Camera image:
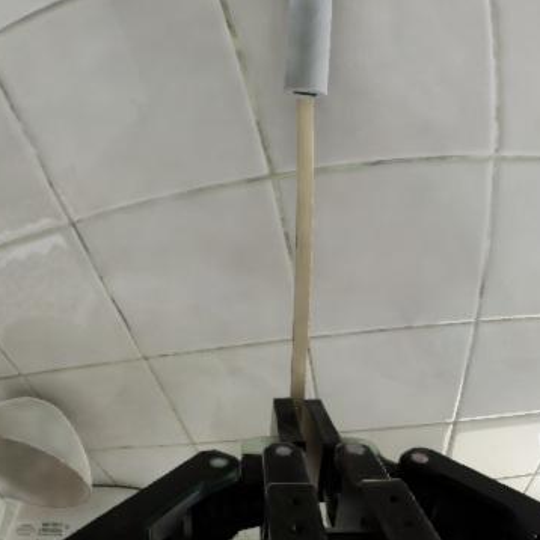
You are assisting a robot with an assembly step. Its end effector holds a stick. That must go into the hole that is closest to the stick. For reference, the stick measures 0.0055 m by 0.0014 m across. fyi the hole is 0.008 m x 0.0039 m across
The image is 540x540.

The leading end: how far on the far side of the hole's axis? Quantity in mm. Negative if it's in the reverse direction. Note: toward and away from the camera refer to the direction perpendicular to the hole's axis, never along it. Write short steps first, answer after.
Leading end at [304, 99], hole at [304, 93]
Gap along the axis ≈ 3.1 mm
Pushed straight in, it lands at [305, 91]
Its miss has a component of 2.6 px nearer to the camera
Scale that way ≈ 0.73 px/mm
Offset = 2.6 / 0.73 = 3.6 mm
Answer: -3.6
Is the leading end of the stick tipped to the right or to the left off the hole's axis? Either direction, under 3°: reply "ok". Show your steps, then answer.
Leading end at [304, 99]
50 mm back along its center line: [303, 240]
If it were straight, that would be at [292, 239]
The difference has a component of 11.2 px to the right
At about 2.93 px/mm, that's 11.2 / 2.93 = 3.8 mm
Its back end leans asin(3.8 / 50) = 4° that way, so its leading end points to the left
Answer: Left
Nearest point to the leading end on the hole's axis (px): [304, 101]
